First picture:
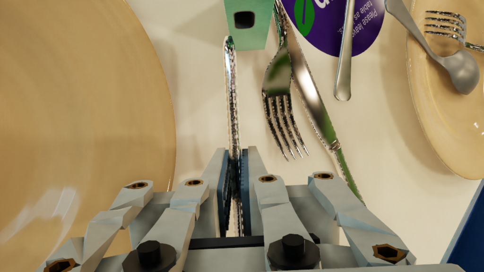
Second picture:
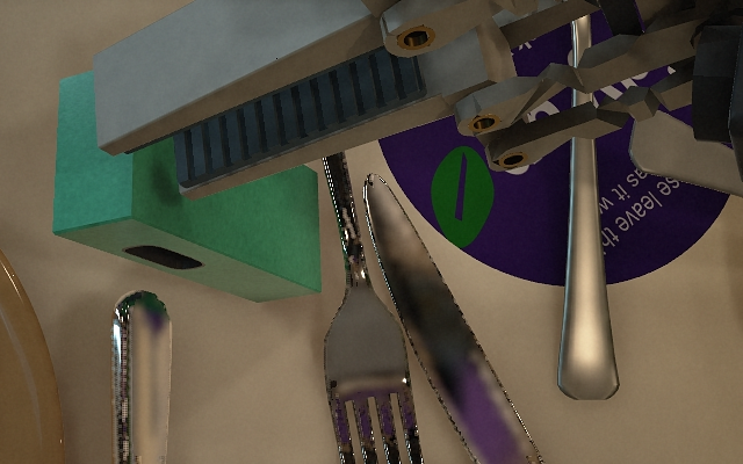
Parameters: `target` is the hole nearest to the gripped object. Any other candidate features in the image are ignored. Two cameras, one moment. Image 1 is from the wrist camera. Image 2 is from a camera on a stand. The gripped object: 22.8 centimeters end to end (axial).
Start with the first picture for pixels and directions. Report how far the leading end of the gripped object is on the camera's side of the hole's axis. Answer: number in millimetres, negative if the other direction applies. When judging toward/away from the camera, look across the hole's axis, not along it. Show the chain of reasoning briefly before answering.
The first picture: leading end at (229, 37), hole at (244, 20)
The second picture: leading end at (143, 292), hole at (166, 257)
Let g be the gap along the axis, d the offset away from the first picture's camera, and s the offset to the right in the first picture
s ≈ -7.9 mm
In the first picture it looks 7.2 mm out along the axis: 0.94 g + 0.33 d + 0.01 s = 7.2
In the second picture it looks -5.1 mm across the axis (right is positive): 0.59 d + 0.81 s = -5.1
Solving: g = 7.0 mm, d = 2.2 mm
=> -2.2

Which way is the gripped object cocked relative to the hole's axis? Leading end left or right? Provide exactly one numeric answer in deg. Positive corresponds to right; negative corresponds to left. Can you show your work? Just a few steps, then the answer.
Leading end at (229, 37)
50 mm back along its center line: (234, 142)
If it were straight, that would be at (235, 142)
The difference has a component of 1.7 px left
At about 2.09 px/mm, that's 1.7 / 2.09 = 0.8 mm
Its back end leans asin(0.8 / 50) = 1° that way, so its leading end points right
=> 1

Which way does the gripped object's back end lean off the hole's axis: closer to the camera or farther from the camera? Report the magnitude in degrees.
1° farther

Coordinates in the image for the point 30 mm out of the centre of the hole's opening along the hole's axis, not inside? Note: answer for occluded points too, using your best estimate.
(248, 84)

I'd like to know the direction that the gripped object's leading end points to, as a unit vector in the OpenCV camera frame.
[-0.05, -1.00, -0.01]

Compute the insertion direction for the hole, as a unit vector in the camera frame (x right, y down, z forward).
[-0.07, -1.00, 0.00]

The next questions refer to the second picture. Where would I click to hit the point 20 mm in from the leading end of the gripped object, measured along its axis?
(141, 375)

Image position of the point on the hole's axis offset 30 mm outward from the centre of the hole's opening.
(164, 384)

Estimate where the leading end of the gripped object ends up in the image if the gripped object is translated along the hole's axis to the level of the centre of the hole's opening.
(144, 264)

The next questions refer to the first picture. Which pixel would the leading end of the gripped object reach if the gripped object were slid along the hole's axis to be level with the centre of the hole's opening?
(228, 23)
